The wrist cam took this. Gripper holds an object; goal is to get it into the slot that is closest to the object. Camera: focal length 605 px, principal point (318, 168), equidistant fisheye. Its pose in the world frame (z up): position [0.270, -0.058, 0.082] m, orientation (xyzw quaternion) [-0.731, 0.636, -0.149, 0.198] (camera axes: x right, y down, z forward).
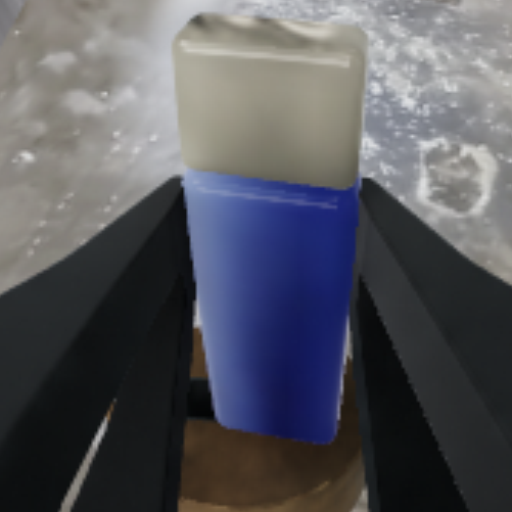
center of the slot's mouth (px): (240, 399)
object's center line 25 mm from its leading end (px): (277, 340)
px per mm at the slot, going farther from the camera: 3.3
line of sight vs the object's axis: 33°
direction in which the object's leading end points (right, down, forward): [-0.05, 0.83, 0.55]
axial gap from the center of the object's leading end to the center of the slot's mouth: 0.11 cm
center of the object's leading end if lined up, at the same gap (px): (239, 396)
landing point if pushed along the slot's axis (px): (277, 422)
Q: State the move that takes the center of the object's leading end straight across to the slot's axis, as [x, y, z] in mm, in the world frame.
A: [3.7, 9.0, -3.4]
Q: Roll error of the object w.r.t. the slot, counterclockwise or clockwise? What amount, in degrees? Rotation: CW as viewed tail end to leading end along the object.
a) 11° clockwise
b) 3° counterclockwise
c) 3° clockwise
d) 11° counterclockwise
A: a
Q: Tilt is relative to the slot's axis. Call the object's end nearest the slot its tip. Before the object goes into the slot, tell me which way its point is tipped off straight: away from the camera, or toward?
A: Away
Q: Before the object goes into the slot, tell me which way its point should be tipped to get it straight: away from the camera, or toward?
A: Toward
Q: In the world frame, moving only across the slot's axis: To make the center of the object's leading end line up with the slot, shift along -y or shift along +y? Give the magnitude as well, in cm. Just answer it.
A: 0.90 cm +y
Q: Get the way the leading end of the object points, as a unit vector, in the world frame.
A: [-0.48, 0.01, -0.88]
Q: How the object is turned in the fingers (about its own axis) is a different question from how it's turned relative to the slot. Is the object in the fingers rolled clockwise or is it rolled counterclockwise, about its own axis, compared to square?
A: clockwise
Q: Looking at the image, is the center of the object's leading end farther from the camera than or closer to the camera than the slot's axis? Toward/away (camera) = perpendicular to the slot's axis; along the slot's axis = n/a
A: closer
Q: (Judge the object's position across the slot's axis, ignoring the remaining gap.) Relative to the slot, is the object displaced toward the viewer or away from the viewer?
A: Toward the viewer
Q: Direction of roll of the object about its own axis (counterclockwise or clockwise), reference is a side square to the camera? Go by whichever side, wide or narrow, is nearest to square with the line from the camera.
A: clockwise
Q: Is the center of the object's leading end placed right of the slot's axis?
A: yes
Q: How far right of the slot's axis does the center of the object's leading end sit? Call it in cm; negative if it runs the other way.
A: +0.75
